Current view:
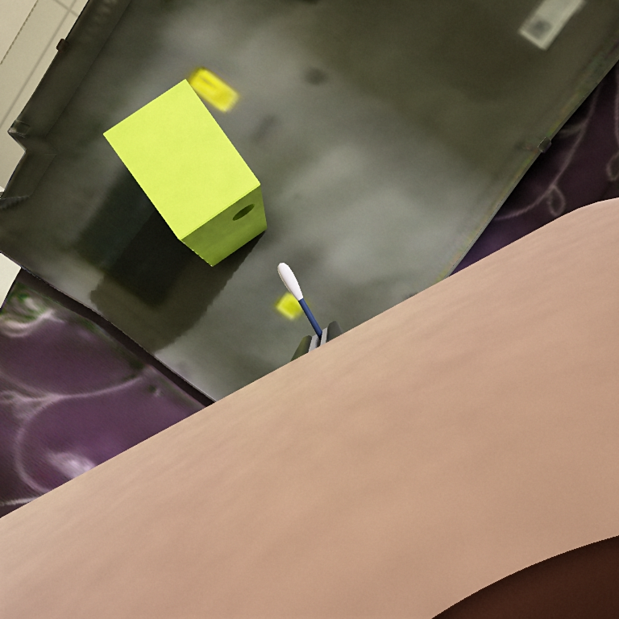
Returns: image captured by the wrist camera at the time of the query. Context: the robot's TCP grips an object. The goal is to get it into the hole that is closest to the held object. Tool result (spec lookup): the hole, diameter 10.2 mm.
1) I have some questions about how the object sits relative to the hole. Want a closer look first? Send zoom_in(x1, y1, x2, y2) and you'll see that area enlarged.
zoom_in(170, 170, 350, 350)
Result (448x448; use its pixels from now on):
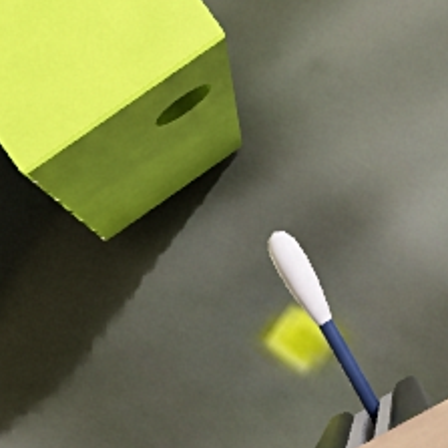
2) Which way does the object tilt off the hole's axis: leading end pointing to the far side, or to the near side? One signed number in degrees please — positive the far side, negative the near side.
-6
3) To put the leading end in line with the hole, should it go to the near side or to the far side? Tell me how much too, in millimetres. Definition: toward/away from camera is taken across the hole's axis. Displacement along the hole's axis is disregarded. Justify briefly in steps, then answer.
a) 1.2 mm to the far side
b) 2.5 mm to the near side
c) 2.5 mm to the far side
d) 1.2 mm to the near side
Leading end at [274, 232], hole at [183, 105]
Gap along the axis ≈ 23.3 mm
Pushed straight in, it lands at [180, 102]
Its miss has a component of 4.0 px to the near side
Scale that way ≈ 1.63 px/mm
Offset = 4.0 / 1.63 = 2.5 mm
Answer: c
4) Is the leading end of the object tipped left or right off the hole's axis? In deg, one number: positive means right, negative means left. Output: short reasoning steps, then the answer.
Leading end at [274, 232]
30 mm back along its center line: [374, 409]
If it were straight, that would be at [394, 399]
The difference has a component of 21.9 px left
At about 6.8 px/mm, that's 21.9 / 6.8 = 3.2 mm
Its back end leans asin(3.2 / 30) = 6° that way, so its leading end points right
Answer: 6
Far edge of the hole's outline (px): [188, 111]
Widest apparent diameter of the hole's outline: 69 px
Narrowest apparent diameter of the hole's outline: 16 px
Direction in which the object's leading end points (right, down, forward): [-0.49, -0.87, -0.11]
